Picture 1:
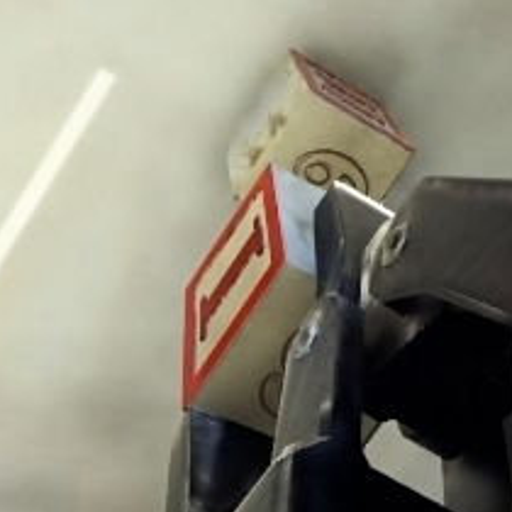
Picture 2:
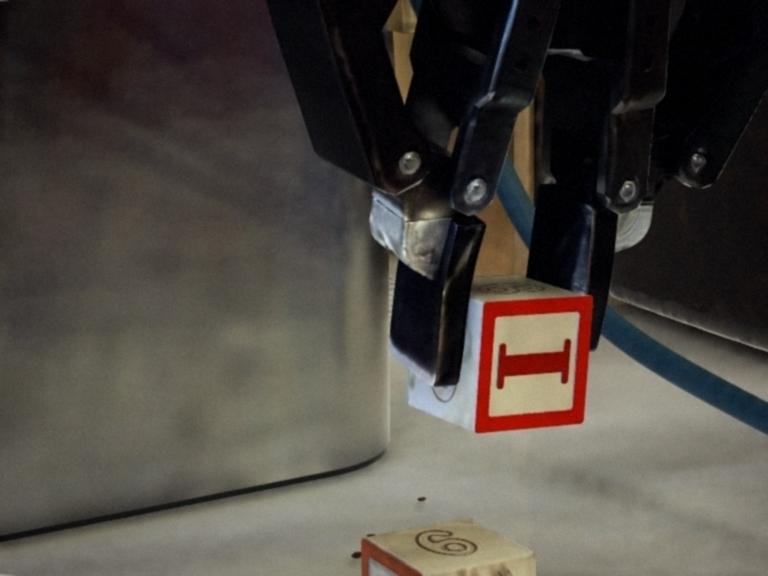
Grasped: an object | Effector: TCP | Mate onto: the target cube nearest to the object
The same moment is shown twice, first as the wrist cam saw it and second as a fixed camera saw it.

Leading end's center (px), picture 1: [296, 258]
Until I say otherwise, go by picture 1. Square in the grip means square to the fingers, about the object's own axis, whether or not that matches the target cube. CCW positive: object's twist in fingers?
-2°
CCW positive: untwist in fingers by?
+2°
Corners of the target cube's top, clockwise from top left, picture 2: [359, 536], [471, 516], [537, 553], [422, 575]
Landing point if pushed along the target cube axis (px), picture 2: [493, 551]
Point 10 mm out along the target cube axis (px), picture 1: [335, 195]
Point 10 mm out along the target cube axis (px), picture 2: [447, 504]
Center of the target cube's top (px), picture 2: [447, 544]
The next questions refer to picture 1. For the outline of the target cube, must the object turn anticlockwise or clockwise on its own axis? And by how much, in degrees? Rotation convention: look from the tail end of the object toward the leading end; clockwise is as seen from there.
2° clockwise
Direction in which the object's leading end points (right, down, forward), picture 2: [-0.05, 0.98, 0.17]
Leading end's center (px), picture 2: [493, 414]
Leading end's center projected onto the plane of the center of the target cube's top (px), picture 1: [276, 181]
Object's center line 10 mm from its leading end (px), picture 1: [303, 292]
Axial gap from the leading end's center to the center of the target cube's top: 33.0 mm
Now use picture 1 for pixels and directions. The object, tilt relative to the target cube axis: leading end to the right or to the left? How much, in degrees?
2° right
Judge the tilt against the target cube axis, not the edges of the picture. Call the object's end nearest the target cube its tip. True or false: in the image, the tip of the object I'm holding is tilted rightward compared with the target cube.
True
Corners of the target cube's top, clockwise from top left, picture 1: [309, 87], [418, 152], [344, 259], [232, 199]
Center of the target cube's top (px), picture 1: [327, 175]
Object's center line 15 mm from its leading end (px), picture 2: [497, 350]
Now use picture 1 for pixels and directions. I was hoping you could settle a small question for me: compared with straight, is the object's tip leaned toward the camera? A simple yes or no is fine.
Yes
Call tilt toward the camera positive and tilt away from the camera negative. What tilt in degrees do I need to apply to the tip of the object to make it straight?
-4°
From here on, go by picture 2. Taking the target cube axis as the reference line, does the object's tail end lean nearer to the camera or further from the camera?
Further
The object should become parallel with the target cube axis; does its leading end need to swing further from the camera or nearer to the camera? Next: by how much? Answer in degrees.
4° further
